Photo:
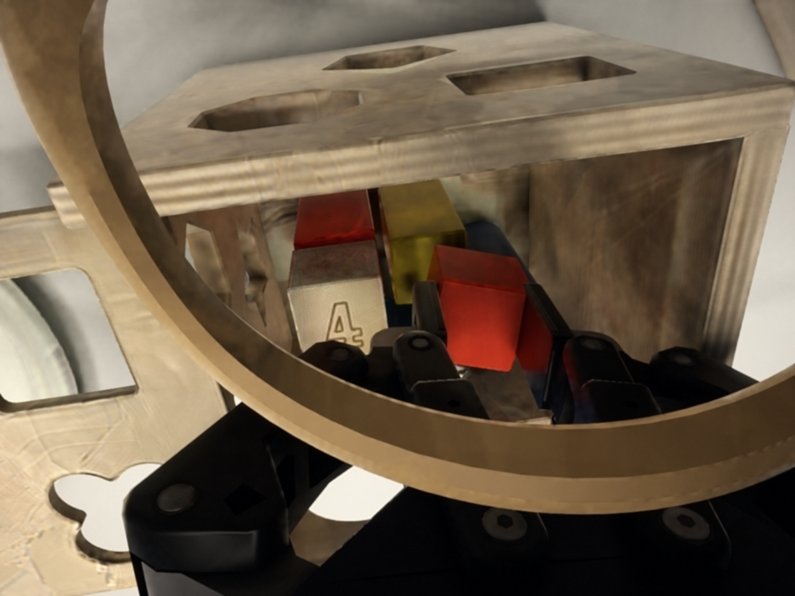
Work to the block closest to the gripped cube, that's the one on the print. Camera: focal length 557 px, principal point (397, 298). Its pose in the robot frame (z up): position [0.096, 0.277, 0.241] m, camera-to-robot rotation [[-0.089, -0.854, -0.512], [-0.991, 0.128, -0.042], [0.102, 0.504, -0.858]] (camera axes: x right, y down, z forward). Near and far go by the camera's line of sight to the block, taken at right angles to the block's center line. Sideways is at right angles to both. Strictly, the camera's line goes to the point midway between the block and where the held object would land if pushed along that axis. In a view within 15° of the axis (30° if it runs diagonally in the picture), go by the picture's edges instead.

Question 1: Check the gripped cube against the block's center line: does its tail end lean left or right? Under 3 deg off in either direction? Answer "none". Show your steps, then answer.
Leading end at (466, 287)
20 mm back along its center line: (474, 316)
If it were straight, that would be at (479, 319)
The difference has a component of 4.1 px left
At about 3.22 px/mm, that's 4.1 / 3.22 = 1.3 mm
Its tail end leans asin(1.3 / 20) = 4° that way, so its leading end points right
Final answer: left

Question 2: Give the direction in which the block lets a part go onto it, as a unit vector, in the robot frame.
[0.00, 0.00, -1.00]

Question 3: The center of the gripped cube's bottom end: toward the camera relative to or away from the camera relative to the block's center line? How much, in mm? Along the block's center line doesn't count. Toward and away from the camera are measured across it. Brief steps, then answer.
Leading end at (466, 287), block at (430, 269)
Gap along the axis ≈ 14.5 mm
Pushed straight on, it lands at (457, 268)
Its miss has a component of 8.7 px away from the camera
Scale that way ≈ 2.38 px/mm
Offset = 8.7 / 2.38 = 3.7 mm
Final answer: away, 3.7 mm

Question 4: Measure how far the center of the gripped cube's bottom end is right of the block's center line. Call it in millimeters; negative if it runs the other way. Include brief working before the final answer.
Leading end at (466, 287), block at (430, 269)
Gap along the axis ≈ 14.5 mm
Pushed straight on, it lands at (457, 268)
Its miss has a component of 26.0 px right
Scale that way ≈ 2.74 px/mm
Offset = 26.0 / 2.74 = 9.5 mm
Final answer: +9.5

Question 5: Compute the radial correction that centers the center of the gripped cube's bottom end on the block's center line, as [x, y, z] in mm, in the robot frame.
[1.0, 10.1, 0.0]

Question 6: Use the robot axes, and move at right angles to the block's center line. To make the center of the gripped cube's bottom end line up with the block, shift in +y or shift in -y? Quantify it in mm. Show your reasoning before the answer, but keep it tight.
Move right ≈ -9.5 mm, along [0.27, -0.96, 0.00]
Move away from the camera ≈ -3.7 mm, along [-0.96, -0.27, 0.00]
y: -9.5 × -0.96 + -3.7 × -0.27 = 10.1 mm
Final answer: +y, 10.1 mm

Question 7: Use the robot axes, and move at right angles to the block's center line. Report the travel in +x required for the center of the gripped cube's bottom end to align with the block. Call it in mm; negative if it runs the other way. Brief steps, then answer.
Move right ≈ -9.5 mm, along [0.27, -0.96, 0.00]
Move away from the camera ≈ -3.7 mm, along [-0.96, -0.27, 0.00]
x: -9.5 × 0.27 + -3.7 × -0.96 = 1.0 mm
Final answer: +1.0

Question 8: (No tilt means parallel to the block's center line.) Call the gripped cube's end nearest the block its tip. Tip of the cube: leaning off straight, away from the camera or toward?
Away

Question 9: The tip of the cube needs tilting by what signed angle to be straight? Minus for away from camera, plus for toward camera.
+4°

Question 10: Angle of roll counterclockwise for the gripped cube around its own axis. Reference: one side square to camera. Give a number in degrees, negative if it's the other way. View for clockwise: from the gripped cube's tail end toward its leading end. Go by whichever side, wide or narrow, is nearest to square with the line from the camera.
-28

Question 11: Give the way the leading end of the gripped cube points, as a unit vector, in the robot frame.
[-0.06, -0.08, -1.00]

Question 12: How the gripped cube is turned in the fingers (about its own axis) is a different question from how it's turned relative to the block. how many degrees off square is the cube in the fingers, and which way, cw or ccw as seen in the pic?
9° cw

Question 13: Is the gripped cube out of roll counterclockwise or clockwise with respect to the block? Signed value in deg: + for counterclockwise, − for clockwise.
-16

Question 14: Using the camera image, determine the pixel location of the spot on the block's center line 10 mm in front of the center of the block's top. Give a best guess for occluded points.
(434, 282)

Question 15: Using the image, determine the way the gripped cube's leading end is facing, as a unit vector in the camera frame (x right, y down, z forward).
[-0.02, -0.46, 0.89]

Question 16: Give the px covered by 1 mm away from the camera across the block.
2.4
